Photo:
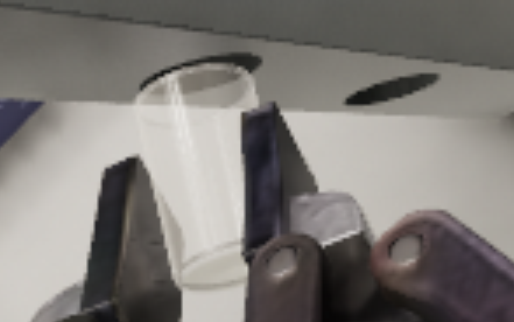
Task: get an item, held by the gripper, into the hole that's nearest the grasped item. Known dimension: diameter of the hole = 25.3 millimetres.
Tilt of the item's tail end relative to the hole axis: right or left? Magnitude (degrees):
right, 1°
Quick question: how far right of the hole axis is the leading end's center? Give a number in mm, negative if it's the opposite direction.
-2.2
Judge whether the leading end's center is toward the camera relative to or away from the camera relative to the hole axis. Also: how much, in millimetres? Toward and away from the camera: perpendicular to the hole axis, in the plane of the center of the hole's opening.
Can't tell exactly from this view: somewhere between 5.0 mm toward and 8.0 mm away. A closer look or another angle would help.
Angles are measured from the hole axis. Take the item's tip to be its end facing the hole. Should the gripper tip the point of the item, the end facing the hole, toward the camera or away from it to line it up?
Toward the camera
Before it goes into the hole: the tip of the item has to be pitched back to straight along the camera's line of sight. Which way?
Toward the lens
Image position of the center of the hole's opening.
(201, 75)
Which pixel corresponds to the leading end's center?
(194, 94)
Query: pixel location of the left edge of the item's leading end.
(135, 110)
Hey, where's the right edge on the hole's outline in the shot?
(262, 60)
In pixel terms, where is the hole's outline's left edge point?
(139, 90)
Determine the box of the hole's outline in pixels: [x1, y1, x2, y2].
[138, 53, 262, 96]
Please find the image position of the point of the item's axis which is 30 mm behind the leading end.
(228, 246)
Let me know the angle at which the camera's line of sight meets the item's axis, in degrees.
64°
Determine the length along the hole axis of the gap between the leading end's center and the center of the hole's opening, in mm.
3.4 mm
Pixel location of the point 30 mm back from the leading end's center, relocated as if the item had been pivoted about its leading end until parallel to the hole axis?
(228, 254)
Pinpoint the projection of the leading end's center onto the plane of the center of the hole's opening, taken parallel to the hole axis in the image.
(190, 78)
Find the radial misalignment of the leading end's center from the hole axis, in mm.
2.2 mm
